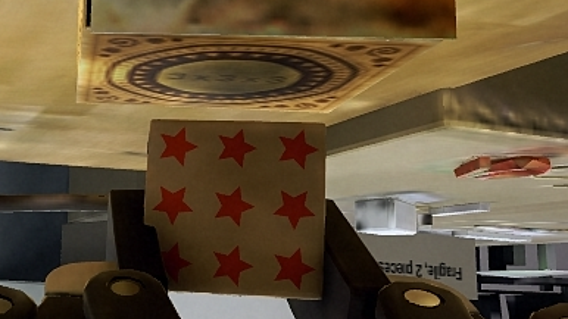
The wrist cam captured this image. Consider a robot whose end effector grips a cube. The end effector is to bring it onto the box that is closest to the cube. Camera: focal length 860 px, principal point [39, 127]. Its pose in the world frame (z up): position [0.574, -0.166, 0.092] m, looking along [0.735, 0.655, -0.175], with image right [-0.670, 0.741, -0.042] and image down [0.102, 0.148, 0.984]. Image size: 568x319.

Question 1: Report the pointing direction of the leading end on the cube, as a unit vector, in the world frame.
[-0.02, 0.00, -1.00]
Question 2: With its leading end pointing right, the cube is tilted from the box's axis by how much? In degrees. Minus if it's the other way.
1
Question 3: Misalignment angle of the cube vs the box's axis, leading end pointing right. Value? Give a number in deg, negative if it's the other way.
1
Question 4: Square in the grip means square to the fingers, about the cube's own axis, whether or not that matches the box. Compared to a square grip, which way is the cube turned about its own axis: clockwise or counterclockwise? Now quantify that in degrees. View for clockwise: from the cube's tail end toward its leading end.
counterclockwise, 8°
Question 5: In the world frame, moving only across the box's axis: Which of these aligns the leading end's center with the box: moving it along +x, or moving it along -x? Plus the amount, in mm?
0 mm
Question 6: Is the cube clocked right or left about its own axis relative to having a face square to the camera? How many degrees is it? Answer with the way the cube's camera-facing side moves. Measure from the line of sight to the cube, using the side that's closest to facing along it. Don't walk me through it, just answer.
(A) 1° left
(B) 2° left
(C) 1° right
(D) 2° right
D
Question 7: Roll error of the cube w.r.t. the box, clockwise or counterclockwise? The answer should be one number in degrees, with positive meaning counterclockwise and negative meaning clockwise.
9
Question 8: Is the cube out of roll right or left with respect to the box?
left
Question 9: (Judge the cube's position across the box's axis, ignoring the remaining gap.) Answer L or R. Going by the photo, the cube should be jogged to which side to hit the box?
L
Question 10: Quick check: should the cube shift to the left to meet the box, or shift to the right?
It should shift to the left.
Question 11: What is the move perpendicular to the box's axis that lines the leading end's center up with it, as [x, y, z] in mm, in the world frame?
[0.3, -1.2, 0.0]
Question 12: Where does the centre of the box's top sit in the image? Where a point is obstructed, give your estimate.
[227, 77]
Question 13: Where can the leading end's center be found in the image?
[232, 132]
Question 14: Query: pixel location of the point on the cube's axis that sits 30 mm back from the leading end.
[229, 292]
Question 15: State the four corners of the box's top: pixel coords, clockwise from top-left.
[81, 27], [448, 40], [330, 113], [74, 103]
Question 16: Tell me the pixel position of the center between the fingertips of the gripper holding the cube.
[217, 240]
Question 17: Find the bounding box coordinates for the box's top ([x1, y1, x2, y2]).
[74, 27, 448, 113]
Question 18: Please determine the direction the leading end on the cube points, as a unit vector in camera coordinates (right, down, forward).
[0.05, -0.99, 0.16]
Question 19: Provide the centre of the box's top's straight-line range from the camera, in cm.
16.9 cm
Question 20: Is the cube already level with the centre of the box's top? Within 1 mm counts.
no
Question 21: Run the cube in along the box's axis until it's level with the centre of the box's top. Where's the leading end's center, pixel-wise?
[232, 78]
